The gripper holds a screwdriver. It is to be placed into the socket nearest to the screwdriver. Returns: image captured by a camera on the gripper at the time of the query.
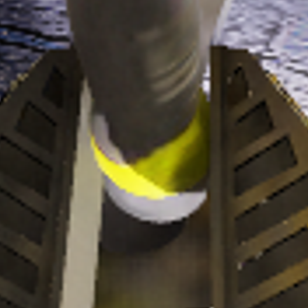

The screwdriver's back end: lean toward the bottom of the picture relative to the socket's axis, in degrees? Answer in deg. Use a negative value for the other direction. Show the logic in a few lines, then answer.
Leading end at [157, 171]
30 mm back along its center line: [147, 89]
If it were straight, that would be at [171, 96]
The difference has a component of 6.5 px toward the top of the picture
At about 8.76 px/mm, that's 6.5 / 8.76 = 0.7 mm
Its back end leans asin(0.7 / 30) = 1° that way, so its leading end points toward the bottom of the picture
Answer: -1
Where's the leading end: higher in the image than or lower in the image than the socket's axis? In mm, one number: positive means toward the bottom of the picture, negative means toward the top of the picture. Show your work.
Leading end at [157, 171], socket at [129, 190]
Gap along the axis ≈ 1.0 mm
Pushed straight in, it lands at [157, 173]
Its miss has a component of 17.9 px toward the top of the picture
Scale that way ≈ 7.45 px/mm
Offset = 17.9 / 7.45 = 2.4 mm
Answer: -2.4
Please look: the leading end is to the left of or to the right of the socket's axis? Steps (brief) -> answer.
Leading end at [157, 171], socket at [129, 190]
Gap along the axis ≈ 1.0 mm
Pushed straight in, it lands at [157, 173]
Its miss has a component of 27.2 px to the right
Scale that way ≈ 7.46 px/mm
Offset = 27.2 / 7.46 = 3.6 mm
Answer: right
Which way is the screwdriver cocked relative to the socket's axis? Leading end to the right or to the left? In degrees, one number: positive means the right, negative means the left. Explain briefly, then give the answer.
Leading end at [157, 171]
30 mm back along its center line: [147, 89]
If it were straight, that would be at [171, 96]
The difference has a component of 24.9 px to the left
At about 9.15 px/mm, that's 24.9 / 9.15 = 2.7 mm
Its back end leans asin(2.7 / 30) = 5° that way, so its leading end points to the right
Answer: 5
